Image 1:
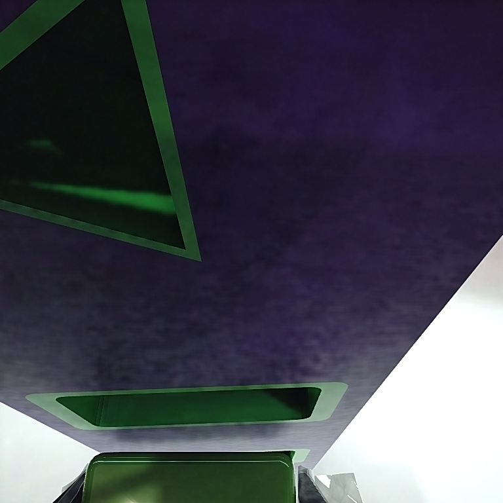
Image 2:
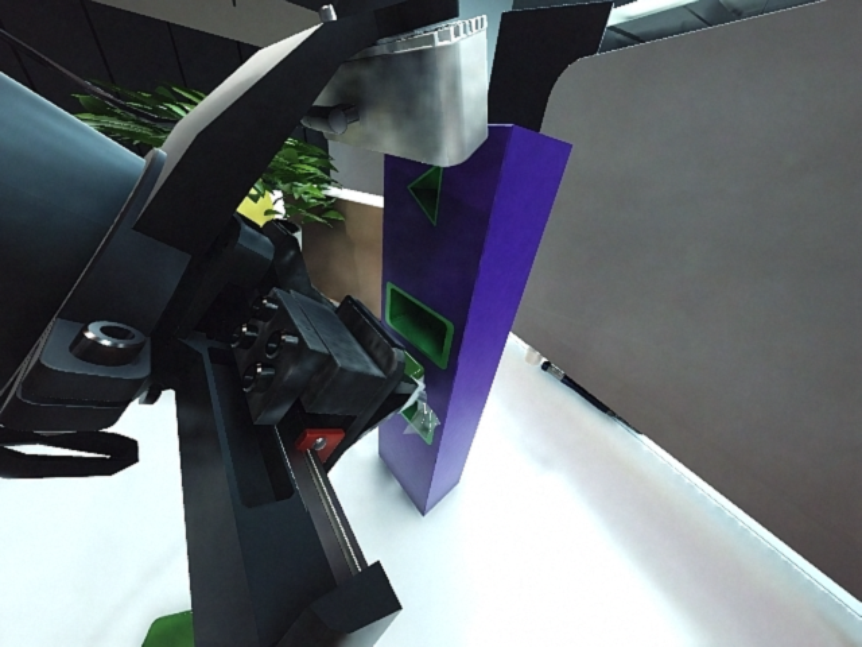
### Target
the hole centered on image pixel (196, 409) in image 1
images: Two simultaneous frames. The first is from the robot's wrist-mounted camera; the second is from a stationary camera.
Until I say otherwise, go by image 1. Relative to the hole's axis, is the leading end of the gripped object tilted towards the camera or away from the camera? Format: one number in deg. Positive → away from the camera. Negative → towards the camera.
-9

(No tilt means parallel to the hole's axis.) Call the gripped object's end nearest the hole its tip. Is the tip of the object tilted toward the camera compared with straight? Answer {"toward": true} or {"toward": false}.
{"toward": true}

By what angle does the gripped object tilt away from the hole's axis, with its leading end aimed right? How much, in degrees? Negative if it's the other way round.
1

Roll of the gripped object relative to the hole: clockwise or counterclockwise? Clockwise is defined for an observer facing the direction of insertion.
clockwise

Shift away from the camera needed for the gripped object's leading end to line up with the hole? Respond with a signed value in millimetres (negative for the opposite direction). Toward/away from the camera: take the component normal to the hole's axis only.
-24

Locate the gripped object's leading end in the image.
x=196, y=452

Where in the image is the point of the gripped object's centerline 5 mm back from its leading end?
x=194, y=476

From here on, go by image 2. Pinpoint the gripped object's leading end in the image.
x=402, y=356

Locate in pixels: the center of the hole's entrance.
x=414, y=323

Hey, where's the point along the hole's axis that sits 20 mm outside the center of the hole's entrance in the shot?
x=382, y=334

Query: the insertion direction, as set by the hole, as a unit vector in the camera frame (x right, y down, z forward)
[0.74, -0.28, 0.61]

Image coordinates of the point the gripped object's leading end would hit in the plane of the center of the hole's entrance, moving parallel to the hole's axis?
x=407, y=354

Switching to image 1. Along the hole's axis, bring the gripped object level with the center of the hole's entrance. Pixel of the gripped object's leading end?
x=196, y=434

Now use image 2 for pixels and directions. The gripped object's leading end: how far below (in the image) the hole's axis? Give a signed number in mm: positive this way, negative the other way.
15

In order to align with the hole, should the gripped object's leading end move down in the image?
no
